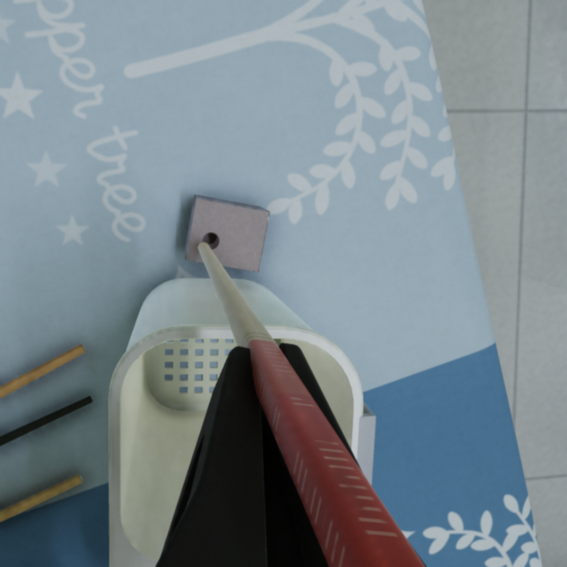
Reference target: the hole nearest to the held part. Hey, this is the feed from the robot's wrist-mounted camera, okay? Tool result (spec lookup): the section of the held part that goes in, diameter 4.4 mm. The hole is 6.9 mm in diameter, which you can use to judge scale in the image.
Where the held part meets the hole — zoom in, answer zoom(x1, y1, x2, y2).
zoom(160, 200, 260, 300)
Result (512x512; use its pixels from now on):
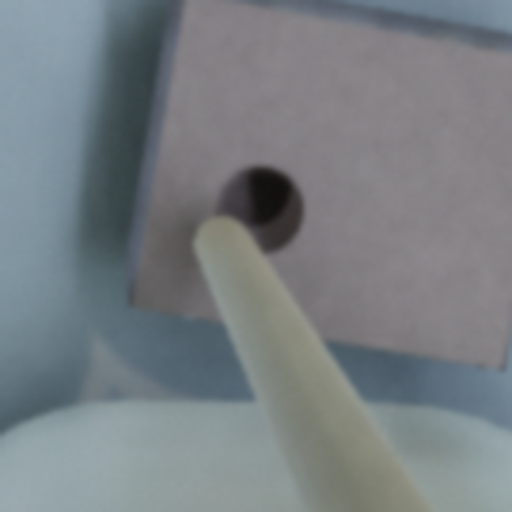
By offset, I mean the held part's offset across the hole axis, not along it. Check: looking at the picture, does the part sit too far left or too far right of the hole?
Too far left
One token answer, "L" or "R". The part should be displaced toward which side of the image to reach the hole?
R
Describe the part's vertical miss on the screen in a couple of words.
Too far down
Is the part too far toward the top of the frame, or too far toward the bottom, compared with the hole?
Too far toward the bottom
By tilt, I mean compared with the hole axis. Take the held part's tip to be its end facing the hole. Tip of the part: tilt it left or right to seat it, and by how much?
Right by 1.6°
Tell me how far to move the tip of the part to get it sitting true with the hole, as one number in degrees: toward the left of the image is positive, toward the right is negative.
-1.6°
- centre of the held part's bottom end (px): (222, 243)
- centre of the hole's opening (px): (259, 210)
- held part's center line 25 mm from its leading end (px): (245, 287)
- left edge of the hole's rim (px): (215, 211)
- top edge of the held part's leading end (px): (221, 215)
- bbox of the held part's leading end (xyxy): [194, 215, 250, 270]
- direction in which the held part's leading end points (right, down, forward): [-0.18, -0.17, 0.97]
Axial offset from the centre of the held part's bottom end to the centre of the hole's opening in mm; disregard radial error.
Can't tell exactly from nearly end-on: about 0 to 23 mm. A side view would help.
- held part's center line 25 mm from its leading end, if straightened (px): (235, 287)
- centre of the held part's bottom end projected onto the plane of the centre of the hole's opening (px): (217, 227)
